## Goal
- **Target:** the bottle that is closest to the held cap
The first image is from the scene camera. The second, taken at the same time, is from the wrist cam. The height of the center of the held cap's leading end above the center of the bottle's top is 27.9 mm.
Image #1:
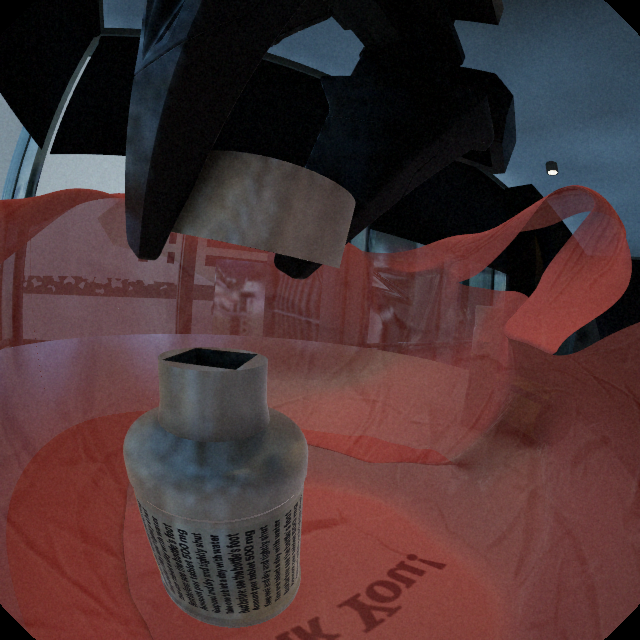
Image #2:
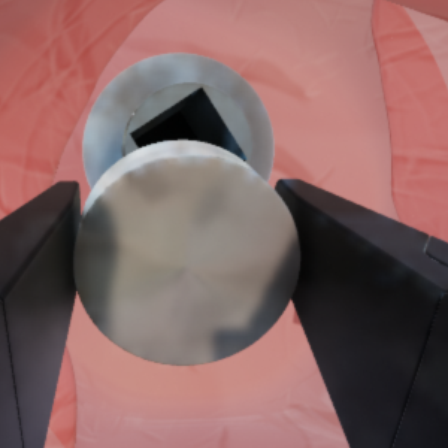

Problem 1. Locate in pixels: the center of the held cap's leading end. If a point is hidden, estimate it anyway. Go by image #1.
[249, 247]
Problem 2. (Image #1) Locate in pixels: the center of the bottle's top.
[212, 356]
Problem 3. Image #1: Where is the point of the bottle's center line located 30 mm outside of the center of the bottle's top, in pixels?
[218, 248]
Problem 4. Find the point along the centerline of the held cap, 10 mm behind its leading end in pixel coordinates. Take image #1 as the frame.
[260, 202]
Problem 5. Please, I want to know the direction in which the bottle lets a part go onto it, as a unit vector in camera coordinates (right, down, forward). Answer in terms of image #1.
[-0.07, 1.00, 0.07]
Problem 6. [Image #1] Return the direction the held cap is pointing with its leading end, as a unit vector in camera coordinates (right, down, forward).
[-0.24, 0.95, 0.18]
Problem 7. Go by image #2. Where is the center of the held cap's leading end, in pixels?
[178, 239]
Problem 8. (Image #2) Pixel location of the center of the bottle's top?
[188, 146]
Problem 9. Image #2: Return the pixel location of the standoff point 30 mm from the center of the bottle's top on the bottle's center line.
[205, 140]
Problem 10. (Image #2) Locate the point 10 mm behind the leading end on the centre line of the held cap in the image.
[184, 257]
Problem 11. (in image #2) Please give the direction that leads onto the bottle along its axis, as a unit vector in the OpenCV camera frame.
[0.01, -0.07, 1.00]
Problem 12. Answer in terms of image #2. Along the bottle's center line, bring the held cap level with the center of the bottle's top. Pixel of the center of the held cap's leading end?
[168, 225]
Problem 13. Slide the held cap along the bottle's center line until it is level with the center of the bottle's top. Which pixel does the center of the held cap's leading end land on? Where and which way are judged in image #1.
[242, 375]
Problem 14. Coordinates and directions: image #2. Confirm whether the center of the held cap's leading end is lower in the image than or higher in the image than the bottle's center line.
Lower
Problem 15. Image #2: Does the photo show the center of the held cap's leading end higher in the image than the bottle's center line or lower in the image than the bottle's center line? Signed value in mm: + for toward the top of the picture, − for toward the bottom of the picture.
-19.3
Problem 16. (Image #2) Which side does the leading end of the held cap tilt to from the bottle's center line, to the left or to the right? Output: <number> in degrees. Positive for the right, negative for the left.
-0.6
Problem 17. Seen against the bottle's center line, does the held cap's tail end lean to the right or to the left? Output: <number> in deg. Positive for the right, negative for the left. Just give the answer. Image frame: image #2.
+0.6
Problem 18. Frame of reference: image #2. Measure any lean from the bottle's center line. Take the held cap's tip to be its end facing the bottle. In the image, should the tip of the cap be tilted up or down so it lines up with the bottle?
down
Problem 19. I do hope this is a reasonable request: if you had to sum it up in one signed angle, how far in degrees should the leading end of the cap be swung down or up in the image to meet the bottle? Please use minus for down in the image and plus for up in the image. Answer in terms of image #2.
-12.2°
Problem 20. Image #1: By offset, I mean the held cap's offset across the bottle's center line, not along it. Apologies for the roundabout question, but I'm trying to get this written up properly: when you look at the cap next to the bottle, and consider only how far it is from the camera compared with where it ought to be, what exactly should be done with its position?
Move it farther from the camera
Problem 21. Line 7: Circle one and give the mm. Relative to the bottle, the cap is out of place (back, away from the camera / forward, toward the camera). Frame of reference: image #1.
Forward, toward the camera, 18.5 mm
